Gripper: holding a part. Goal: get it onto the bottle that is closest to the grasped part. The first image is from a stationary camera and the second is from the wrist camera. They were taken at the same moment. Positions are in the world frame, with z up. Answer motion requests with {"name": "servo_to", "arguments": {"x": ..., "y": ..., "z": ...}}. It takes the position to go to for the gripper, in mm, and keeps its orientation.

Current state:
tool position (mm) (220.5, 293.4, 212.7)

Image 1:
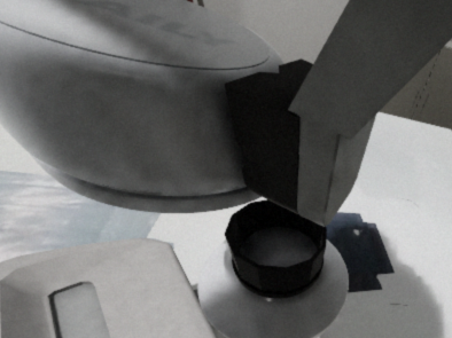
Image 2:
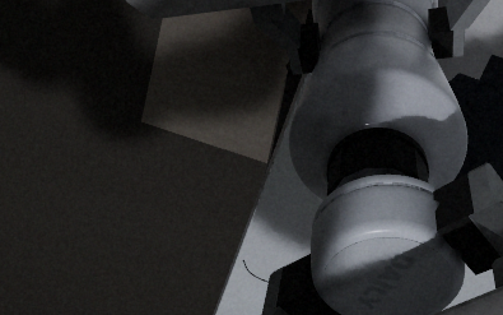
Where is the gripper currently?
(220.5, 293.4, 212.7)
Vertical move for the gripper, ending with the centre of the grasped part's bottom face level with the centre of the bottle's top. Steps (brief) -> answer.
Now at (220.5, 293.4, 212.7)
Move by (0.0, 0.0, -30.9)
x: 220.5 + 0.0 = 220.5
y: 293.4 + 0.0 = 293.4
z: 212.7 - 30.9 = 181.8
So: {"name": "servo_to", "arguments": {"x": 220.5, "y": 293.4, "z": 181.8}}
